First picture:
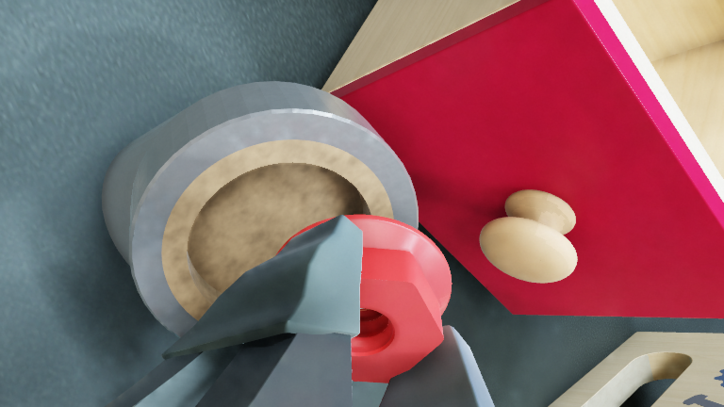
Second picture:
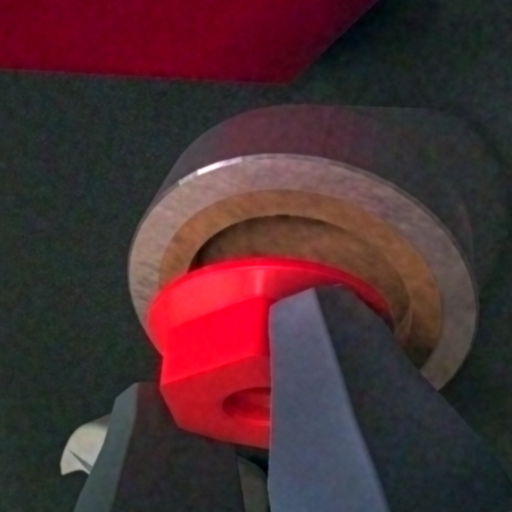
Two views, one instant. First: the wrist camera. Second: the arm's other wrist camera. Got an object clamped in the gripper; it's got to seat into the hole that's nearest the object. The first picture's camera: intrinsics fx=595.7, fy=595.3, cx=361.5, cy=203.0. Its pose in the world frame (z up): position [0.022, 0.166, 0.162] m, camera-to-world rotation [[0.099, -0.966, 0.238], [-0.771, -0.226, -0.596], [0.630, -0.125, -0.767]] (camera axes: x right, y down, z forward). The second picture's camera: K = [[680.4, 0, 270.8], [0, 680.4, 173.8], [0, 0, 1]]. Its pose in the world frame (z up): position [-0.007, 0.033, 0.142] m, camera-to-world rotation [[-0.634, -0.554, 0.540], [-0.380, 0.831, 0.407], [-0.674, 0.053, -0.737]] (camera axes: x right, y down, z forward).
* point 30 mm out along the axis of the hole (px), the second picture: [261, 455]
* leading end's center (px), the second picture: [270, 325]
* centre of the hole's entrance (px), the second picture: [295, 309]
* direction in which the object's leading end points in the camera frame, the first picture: [0.01, -0.59, 0.81]
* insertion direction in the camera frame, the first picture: [-0.30, -0.47, 0.83]
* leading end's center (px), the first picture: [359, 285]
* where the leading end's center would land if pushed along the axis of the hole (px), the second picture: [289, 256]
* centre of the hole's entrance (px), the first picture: [284, 248]
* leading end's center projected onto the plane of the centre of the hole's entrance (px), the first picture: [337, 241]
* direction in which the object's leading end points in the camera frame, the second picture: [0.02, -0.74, 0.67]
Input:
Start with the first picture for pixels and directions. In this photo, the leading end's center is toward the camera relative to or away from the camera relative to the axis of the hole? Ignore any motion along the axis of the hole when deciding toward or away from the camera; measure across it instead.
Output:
away
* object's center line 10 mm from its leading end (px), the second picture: [269, 390]
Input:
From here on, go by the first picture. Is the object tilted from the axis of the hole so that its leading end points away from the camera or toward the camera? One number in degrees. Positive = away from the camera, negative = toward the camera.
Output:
-1
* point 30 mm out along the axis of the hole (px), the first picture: [317, 339]
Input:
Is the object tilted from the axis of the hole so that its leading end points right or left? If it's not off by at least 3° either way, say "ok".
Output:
right
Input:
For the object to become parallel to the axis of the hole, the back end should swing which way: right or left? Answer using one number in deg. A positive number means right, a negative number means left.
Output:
+19
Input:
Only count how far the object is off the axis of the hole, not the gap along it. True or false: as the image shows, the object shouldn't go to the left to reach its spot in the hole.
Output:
False
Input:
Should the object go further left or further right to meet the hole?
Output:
left
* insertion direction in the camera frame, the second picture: [0.19, -0.52, 0.84]
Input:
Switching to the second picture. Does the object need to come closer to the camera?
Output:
No.
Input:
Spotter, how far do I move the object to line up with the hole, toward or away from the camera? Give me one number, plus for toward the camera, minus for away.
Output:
-11 mm
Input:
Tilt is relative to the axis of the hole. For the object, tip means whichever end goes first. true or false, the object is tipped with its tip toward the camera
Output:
true
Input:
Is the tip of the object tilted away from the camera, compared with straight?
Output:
No
